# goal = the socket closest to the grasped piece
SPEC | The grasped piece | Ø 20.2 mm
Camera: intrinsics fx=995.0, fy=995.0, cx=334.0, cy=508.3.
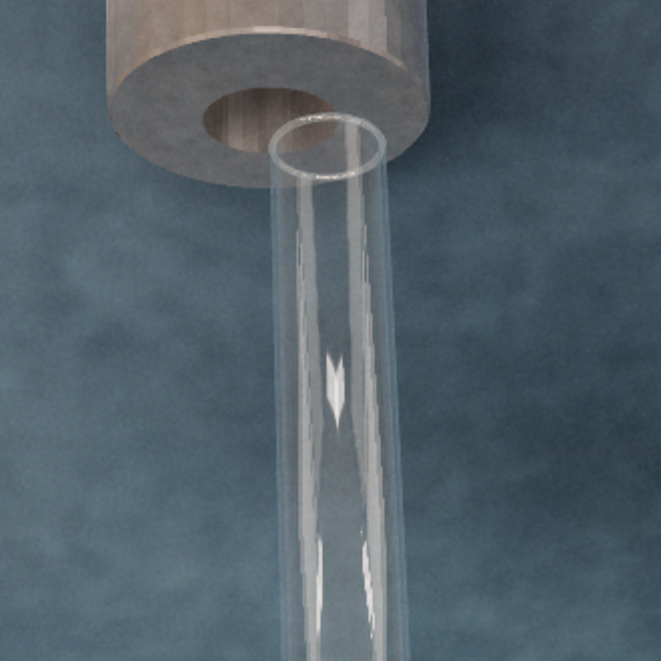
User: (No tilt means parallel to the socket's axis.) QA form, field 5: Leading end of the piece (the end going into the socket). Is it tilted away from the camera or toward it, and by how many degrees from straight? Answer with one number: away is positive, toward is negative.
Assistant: 6°
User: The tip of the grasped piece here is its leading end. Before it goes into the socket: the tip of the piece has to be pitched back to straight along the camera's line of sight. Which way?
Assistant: Toward the lens
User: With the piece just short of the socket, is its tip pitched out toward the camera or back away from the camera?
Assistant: Back away from the camera
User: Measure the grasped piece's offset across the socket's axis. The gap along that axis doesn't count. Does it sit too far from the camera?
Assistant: Yes.
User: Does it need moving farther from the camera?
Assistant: No.
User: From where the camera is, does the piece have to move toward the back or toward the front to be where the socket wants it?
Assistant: front
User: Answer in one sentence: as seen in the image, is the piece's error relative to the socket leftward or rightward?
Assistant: Its error is rightward.
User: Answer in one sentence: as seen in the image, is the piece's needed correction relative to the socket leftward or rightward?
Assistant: Its needed correction is leftward.
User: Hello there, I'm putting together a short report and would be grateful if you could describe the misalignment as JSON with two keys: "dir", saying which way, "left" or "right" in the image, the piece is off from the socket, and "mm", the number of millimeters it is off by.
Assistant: {"dir": "right", "mm": 9.7}
